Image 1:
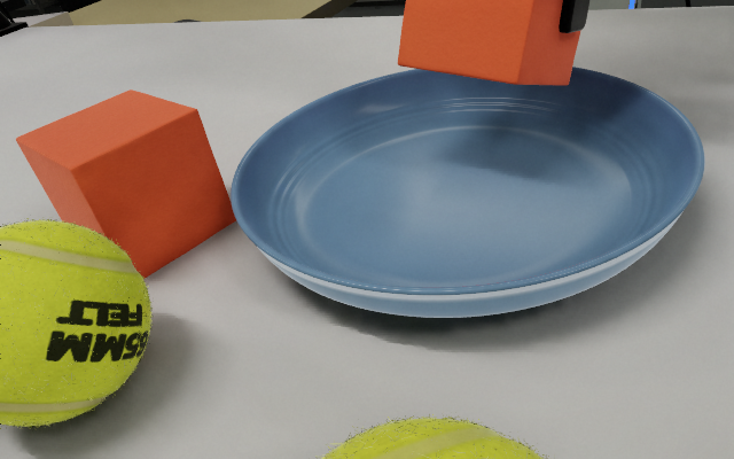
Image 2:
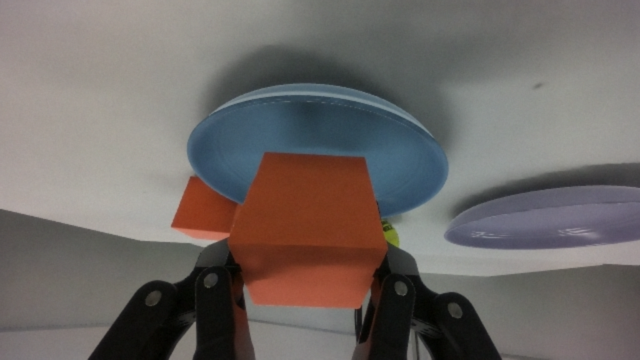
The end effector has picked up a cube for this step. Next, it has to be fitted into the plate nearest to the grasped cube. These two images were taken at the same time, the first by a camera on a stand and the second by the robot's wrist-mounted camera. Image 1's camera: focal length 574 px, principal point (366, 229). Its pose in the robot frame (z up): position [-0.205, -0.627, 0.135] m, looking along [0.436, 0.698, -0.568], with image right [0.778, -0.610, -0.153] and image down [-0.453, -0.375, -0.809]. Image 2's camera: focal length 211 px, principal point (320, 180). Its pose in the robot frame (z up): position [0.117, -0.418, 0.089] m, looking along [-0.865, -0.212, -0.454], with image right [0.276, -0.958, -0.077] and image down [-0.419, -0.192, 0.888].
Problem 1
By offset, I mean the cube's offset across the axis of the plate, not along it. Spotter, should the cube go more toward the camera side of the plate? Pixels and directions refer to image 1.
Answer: Yes
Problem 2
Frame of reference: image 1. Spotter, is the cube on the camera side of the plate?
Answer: No
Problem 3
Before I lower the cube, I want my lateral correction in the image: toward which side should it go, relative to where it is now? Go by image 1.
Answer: The left.
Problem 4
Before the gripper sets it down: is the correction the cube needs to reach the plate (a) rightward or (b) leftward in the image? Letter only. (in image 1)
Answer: b
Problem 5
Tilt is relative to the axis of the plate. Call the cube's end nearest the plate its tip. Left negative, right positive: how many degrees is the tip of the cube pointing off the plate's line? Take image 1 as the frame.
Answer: -13.2°
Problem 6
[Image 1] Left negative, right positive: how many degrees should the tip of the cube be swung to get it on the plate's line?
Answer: 13.2°
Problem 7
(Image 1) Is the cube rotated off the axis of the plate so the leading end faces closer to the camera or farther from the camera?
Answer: Closer
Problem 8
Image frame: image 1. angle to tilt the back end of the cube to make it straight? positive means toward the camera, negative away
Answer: +18.3°
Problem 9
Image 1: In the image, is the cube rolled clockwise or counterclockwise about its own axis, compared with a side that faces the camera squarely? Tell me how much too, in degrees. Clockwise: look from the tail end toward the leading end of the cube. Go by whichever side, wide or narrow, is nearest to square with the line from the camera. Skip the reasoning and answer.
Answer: Clockwise, 26.1 degrees
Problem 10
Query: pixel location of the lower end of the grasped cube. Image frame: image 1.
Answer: (484, 76)
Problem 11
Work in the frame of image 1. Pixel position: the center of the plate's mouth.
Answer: (449, 142)
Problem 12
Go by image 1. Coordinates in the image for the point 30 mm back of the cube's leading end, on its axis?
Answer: (497, 7)
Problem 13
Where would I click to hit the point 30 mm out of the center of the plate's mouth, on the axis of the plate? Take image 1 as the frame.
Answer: (444, 78)
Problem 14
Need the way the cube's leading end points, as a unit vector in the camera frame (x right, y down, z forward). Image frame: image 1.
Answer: [-0.12, 0.94, 0.32]
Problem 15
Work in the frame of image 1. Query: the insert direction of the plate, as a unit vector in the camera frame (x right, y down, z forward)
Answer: [0.15, 0.81, 0.57]
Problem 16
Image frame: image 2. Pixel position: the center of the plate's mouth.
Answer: (316, 189)
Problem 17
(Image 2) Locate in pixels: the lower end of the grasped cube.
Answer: (313, 191)
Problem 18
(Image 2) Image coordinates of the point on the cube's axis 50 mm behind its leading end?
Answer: (309, 260)
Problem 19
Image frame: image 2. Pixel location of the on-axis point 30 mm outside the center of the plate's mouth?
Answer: (312, 223)
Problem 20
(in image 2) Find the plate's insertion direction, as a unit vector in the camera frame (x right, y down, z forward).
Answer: [0.08, -0.89, 0.45]
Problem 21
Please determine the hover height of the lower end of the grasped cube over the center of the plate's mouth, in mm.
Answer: 17.2 mm
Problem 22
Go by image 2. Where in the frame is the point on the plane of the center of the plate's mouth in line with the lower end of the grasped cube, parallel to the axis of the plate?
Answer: (315, 169)
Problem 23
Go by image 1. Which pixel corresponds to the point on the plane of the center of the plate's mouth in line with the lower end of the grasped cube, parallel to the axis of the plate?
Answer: (486, 110)
